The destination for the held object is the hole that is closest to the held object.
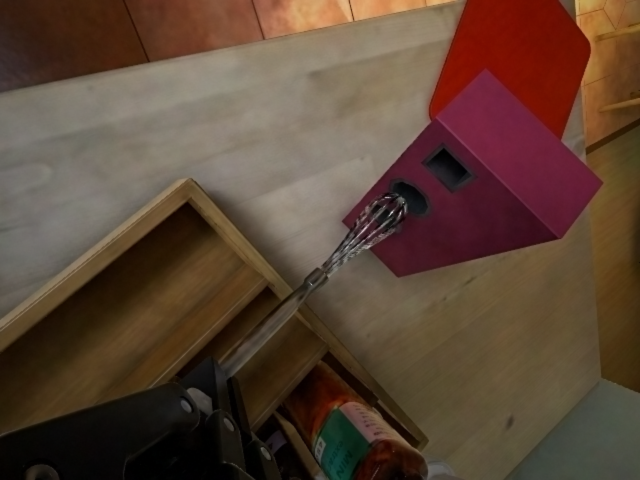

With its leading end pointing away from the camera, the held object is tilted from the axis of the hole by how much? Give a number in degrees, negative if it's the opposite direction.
-0.9
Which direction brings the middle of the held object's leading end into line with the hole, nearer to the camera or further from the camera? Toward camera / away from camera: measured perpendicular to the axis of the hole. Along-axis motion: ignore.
Further
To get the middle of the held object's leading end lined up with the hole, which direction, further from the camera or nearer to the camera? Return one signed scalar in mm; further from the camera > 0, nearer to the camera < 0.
1.8
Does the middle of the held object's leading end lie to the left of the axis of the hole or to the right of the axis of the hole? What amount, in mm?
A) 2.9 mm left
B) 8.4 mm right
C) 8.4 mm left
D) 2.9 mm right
A
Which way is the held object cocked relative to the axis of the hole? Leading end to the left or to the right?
Right
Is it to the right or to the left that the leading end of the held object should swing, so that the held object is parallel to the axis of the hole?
Left
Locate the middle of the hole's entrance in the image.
(409, 198)
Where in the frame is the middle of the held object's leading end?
(401, 198)
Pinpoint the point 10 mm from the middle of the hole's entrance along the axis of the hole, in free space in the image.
(397, 211)
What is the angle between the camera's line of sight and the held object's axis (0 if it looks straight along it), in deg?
62.0
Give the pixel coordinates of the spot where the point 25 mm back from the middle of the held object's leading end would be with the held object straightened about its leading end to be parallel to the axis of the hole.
(368, 232)
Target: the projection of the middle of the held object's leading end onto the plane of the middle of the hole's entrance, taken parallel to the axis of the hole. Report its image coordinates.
(406, 193)
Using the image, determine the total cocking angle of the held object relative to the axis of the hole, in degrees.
1.8
